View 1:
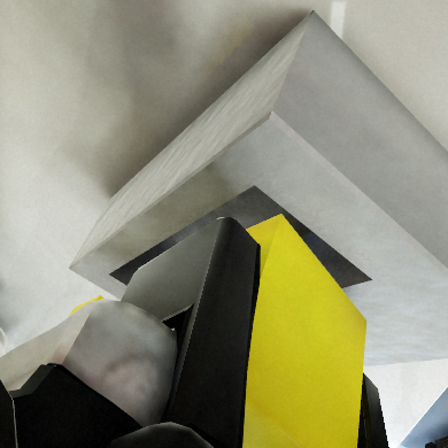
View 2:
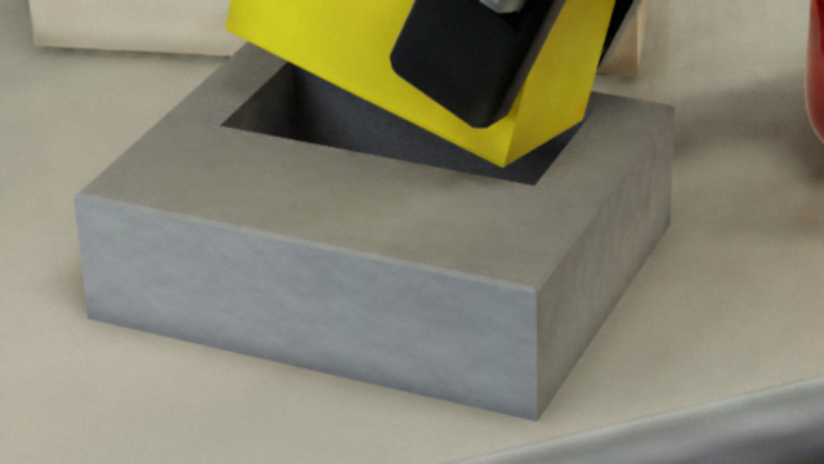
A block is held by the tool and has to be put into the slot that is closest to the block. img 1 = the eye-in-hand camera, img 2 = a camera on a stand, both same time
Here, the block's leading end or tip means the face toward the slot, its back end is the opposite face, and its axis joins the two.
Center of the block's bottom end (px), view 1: (204, 310)
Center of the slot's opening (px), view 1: (217, 276)
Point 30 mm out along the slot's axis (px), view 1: (165, 406)
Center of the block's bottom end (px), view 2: (403, 76)
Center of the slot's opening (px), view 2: (406, 118)
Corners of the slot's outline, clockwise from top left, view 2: (219, 125), (291, 58), (593, 111), (534, 185)
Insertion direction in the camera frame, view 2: [0.03, 0.86, 0.51]
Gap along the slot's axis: 8.6 mm
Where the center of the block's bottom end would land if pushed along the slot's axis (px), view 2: (404, 118)
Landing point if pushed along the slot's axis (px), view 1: (217, 277)
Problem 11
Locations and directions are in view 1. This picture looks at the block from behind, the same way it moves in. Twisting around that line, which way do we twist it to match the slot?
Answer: Counterclockwise.
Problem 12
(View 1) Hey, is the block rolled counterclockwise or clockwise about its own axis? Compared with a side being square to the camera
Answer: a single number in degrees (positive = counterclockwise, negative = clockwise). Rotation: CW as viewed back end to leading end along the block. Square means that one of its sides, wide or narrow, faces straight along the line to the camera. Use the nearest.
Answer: -35
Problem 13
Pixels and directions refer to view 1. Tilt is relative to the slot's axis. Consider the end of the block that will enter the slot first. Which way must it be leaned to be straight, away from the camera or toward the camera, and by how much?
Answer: Toward the camera, 14°
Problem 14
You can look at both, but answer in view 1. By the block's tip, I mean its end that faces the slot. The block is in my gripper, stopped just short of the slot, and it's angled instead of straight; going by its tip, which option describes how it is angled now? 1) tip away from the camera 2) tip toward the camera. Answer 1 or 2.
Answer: 1
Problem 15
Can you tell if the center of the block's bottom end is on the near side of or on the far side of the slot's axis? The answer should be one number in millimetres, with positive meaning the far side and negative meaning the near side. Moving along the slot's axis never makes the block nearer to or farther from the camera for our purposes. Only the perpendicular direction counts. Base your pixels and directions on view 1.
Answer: 0.4
